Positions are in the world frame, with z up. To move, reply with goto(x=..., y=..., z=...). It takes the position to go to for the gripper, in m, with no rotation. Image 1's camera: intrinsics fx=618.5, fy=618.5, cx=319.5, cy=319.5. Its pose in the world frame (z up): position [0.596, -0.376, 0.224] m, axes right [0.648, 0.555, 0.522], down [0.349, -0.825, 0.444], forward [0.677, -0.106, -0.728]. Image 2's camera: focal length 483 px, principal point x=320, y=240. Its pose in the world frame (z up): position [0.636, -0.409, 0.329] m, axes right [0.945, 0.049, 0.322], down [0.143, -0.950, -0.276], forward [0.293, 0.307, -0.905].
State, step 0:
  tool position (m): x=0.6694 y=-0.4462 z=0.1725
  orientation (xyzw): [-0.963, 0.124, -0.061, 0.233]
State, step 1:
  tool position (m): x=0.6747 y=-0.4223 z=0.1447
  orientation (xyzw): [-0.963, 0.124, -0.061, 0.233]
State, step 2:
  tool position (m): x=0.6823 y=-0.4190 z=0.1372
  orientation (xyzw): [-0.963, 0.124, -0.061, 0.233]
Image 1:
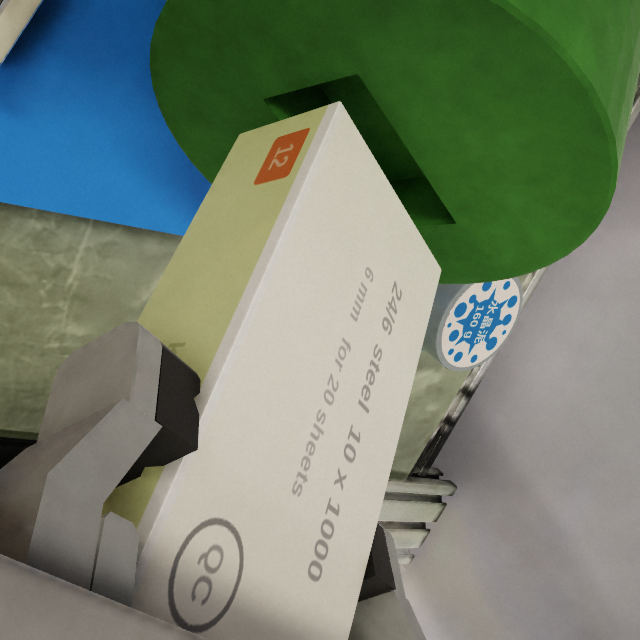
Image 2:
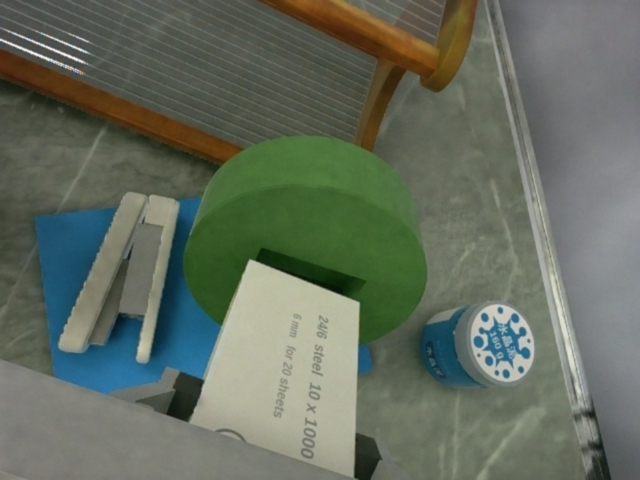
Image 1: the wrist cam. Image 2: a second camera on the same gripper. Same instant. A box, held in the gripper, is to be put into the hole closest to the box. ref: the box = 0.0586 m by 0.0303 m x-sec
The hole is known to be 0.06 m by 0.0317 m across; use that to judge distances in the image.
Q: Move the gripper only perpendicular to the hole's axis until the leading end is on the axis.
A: goto(x=0.6881, y=-0.4225, z=0.1326)
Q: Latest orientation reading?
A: [-0.963, 0.124, -0.061, 0.233]
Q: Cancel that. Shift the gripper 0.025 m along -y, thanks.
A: goto(x=0.6823, y=-0.4440, z=0.1372)
